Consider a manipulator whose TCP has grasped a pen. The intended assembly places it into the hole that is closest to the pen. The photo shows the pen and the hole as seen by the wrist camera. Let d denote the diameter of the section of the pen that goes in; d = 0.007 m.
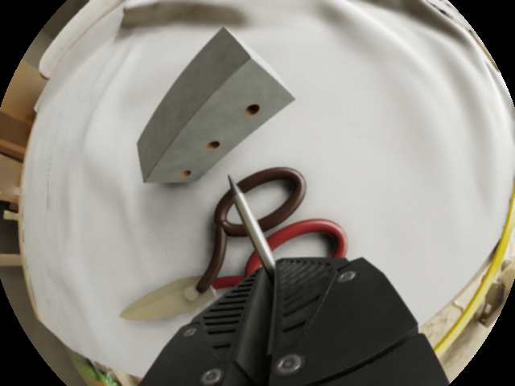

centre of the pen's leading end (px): (228, 174)
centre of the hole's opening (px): (213, 145)
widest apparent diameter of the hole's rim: 15 px
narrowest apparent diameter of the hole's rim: 7 px
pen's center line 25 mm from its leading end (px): (246, 214)
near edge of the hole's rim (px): (211, 142)
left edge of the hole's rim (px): (206, 148)
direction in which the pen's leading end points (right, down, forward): [-0.42, -0.87, 0.26]
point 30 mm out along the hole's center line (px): (231, 189)
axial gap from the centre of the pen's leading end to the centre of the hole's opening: 21.4 mm
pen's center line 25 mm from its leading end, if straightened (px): (246, 214)
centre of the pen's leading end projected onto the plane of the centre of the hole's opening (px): (215, 144)
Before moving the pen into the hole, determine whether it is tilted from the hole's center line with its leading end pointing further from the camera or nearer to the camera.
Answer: further
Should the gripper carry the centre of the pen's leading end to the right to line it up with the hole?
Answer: no
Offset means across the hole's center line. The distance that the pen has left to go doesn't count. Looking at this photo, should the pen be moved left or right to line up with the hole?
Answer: It should be moved left.
